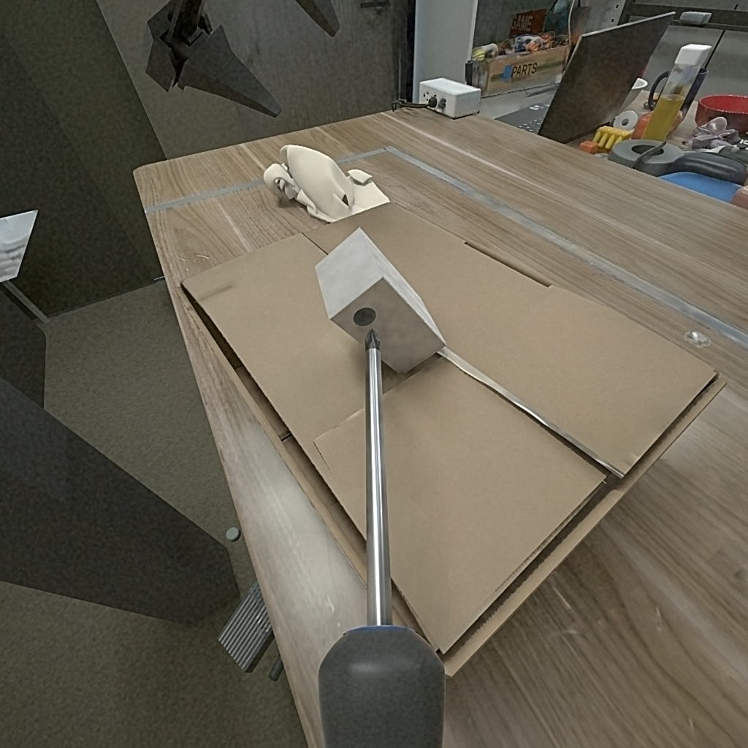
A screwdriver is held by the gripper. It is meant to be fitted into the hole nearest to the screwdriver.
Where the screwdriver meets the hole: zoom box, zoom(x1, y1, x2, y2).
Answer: zoom(320, 260, 440, 380)
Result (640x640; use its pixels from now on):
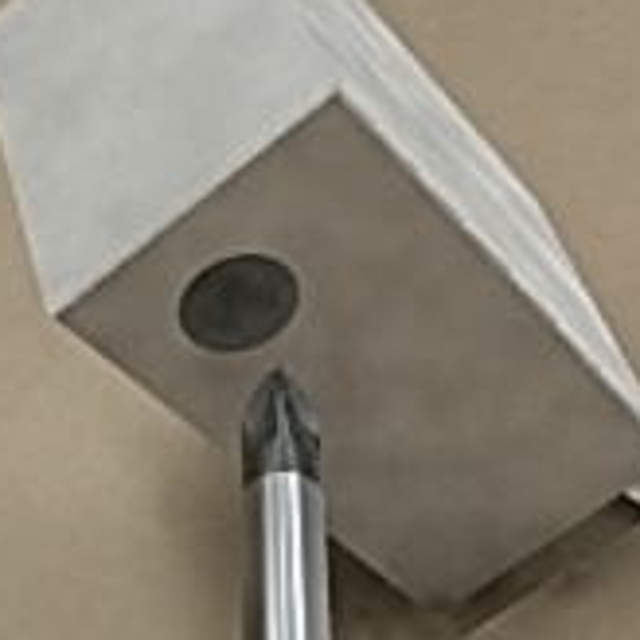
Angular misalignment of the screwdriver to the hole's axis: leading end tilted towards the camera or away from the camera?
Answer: away
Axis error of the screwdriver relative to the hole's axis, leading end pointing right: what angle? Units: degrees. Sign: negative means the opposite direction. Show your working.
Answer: Leading end at (278, 373)
20 mm back along its center line: (283, 561)
If it were straight, that would be at (349, 557)
The difference has a component of 62.6 px left
At about 14.06 px/mm, that's 62.6 / 14.06 = 4.5 mm
Its tail end leans asin(4.5 / 20) = 13° that way, so its leading end points right
=> 13
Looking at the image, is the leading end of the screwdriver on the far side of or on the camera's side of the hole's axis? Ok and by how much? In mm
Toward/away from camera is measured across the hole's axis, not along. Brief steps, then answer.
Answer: Leading end at (278, 373), hole at (239, 304)
Gap along the axis ≈ 13.1 mm
Pushed straight in, it lands at (239, 268)
Its miss has a component of 33.8 px towards the camera
Scale that way ≈ 9.15 px/mm
Offset = 33.8 / 9.15 = 3.7 mm
=> 3.7 mm to the camera's side
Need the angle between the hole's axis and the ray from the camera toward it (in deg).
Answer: 42
